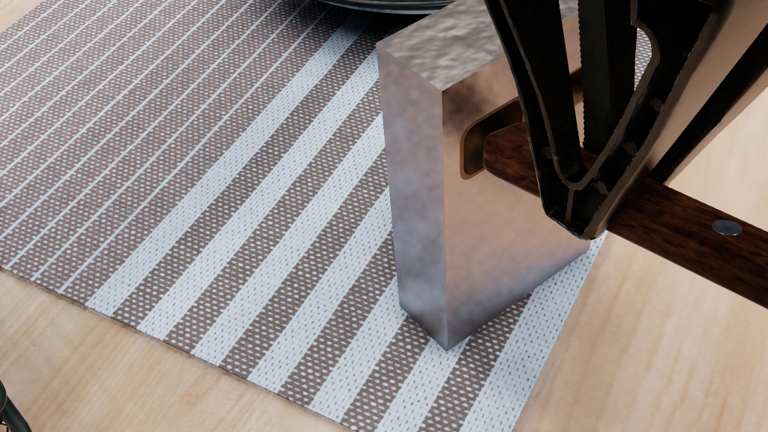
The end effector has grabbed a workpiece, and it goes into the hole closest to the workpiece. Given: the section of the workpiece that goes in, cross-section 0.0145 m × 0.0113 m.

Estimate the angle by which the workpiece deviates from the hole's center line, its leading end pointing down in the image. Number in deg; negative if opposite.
9

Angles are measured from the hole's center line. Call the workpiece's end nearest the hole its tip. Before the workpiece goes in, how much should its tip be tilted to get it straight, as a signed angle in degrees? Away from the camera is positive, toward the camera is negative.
-8°

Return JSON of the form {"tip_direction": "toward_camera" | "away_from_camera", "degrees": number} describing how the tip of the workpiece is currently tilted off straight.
{"tip_direction": "away_from_camera", "degrees": 8}

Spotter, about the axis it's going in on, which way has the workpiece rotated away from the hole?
Clockwise

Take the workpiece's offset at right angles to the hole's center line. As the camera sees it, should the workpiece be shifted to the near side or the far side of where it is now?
the far side

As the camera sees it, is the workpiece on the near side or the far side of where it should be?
the near side

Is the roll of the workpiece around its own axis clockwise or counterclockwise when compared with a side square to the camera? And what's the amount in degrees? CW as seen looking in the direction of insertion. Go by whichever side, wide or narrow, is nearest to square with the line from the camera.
35° counterclockwise
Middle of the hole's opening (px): (493, 138)
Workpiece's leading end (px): (501, 144)
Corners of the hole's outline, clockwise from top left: (463, 131), (523, 95), (520, 144), (463, 180)
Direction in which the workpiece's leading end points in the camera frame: [-0.62, -0.39, 0.68]
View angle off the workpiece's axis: 51°
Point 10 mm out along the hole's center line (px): (520, 158)
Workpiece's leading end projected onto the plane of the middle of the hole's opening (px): (487, 134)
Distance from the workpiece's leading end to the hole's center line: 3.2 mm
